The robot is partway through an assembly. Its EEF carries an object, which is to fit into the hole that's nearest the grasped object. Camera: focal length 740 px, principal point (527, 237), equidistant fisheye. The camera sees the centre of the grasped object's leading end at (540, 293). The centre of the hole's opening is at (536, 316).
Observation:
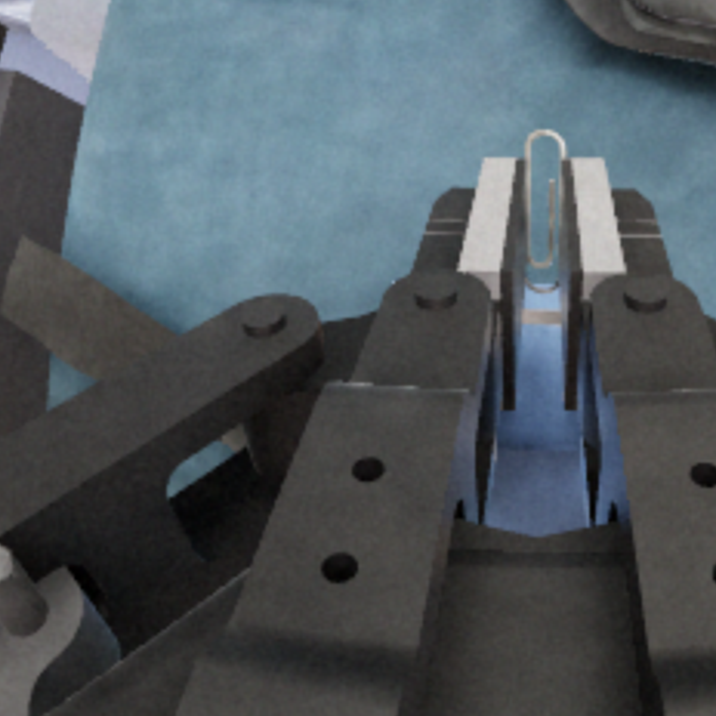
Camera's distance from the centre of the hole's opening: 14.3 cm
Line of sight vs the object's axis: 60°
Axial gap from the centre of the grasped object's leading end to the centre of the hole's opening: 9.9 mm
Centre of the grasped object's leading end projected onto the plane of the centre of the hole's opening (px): (539, 340)

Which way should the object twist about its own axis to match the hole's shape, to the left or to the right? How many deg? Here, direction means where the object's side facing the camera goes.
Hard to tell from this view: probably between 11° left and 21° right. A closer look or another angle would help.

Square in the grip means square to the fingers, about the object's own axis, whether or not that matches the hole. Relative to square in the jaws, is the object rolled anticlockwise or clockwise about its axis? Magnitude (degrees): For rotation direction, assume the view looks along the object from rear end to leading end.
Unclear from this view: probably between 44° clockwise and 12° clockwise. A closer look or another angle would help.

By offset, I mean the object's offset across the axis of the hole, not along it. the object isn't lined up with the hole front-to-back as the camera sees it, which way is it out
forward, toward the camera
